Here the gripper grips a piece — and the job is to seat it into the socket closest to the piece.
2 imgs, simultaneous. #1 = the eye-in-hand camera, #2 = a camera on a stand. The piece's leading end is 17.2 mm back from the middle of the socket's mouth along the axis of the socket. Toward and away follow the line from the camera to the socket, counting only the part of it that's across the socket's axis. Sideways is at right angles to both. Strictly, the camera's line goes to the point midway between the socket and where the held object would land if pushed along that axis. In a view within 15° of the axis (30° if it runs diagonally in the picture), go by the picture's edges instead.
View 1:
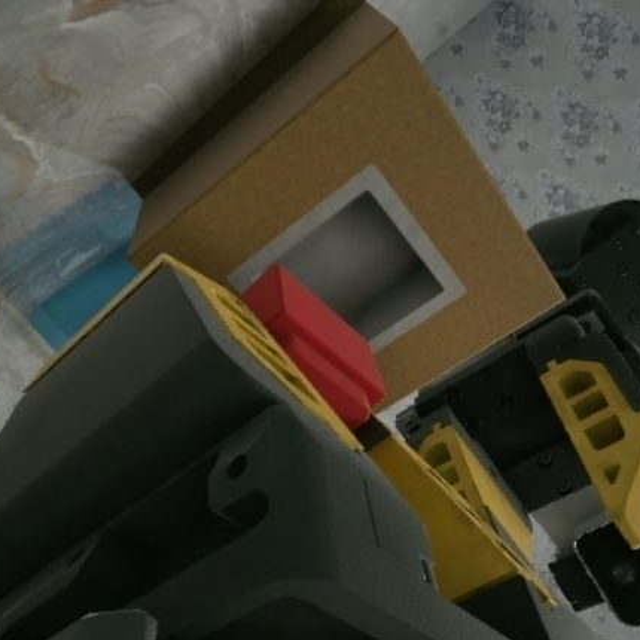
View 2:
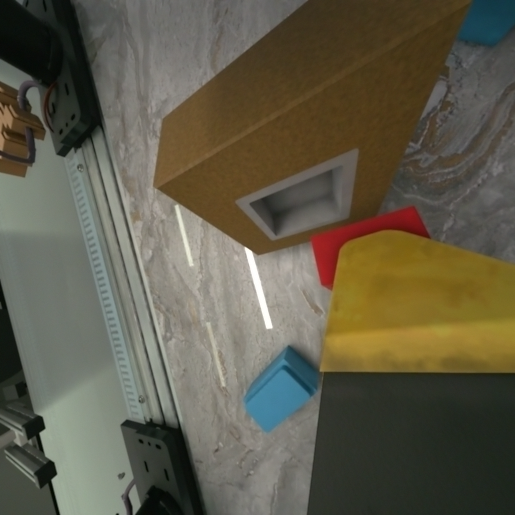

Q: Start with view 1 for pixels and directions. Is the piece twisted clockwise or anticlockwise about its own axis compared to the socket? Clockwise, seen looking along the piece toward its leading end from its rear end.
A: Anticlockwise
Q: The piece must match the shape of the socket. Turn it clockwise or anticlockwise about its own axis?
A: Clockwise
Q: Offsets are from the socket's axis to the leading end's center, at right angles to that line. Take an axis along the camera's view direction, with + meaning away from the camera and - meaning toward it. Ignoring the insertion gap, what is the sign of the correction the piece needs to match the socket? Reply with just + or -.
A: -
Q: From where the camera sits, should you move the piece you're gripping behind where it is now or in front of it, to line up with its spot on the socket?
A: In front
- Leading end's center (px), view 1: (275, 347)
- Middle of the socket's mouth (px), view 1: (349, 284)
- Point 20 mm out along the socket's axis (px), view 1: (363, 329)
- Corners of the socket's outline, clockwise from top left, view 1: (249, 279), (367, 188), (445, 290), (334, 364)
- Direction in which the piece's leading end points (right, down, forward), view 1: [-0.09, -0.59, 0.80]
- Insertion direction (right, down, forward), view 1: [-0.07, -0.60, 0.80]
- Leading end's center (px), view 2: (355, 238)
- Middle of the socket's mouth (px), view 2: (299, 210)
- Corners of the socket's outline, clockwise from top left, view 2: (248, 203), (343, 164), (340, 216), (276, 236)
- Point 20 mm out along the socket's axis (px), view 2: (309, 250)
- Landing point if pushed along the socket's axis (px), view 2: (343, 205)
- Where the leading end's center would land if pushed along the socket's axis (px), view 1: (271, 308)
